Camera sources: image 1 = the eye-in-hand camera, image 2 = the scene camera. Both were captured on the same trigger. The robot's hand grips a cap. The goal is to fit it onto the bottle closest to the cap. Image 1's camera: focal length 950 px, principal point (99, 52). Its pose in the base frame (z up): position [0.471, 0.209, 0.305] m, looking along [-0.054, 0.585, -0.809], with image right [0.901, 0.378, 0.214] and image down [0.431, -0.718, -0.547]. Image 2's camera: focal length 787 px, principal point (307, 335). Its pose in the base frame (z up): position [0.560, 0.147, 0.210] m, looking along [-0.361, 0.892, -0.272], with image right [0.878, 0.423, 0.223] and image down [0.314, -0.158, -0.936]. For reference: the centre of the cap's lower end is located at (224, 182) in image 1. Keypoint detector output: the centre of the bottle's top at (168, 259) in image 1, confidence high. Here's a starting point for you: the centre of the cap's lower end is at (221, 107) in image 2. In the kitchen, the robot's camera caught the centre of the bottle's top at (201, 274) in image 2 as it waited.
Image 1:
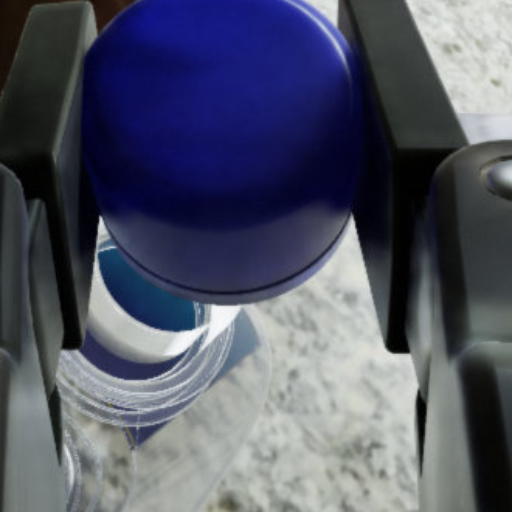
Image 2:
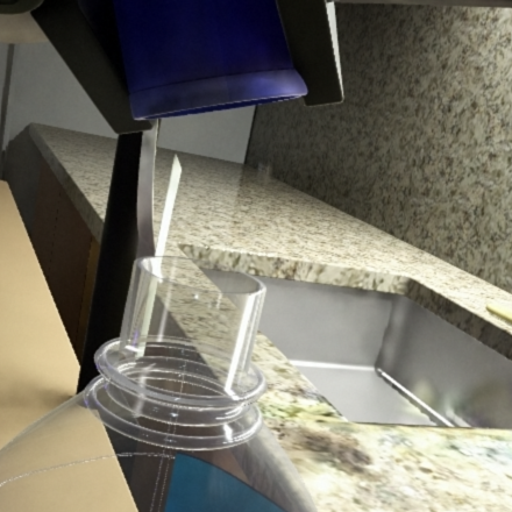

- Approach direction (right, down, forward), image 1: [-0.21, 0.55, 0.81]
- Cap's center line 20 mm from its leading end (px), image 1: (215, 97)
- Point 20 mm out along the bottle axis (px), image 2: (221, 169)
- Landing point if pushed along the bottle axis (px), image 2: (189, 274)
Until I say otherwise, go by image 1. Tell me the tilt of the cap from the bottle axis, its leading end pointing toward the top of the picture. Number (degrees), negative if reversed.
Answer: 0
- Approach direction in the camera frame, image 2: [-0.22, 0.94, 0.27]
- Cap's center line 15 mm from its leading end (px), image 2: (206, 16)
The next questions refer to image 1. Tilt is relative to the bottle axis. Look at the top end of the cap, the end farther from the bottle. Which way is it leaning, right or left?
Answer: Left
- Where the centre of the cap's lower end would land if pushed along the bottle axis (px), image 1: (157, 273)
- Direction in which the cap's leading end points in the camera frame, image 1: [0.15, 0.56, 0.82]
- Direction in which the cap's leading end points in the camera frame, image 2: [0.14, 0.96, 0.26]
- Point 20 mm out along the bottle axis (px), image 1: (209, 203)
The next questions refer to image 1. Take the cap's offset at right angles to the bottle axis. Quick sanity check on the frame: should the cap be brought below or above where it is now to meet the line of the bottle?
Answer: Above
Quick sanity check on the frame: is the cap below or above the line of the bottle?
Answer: Below
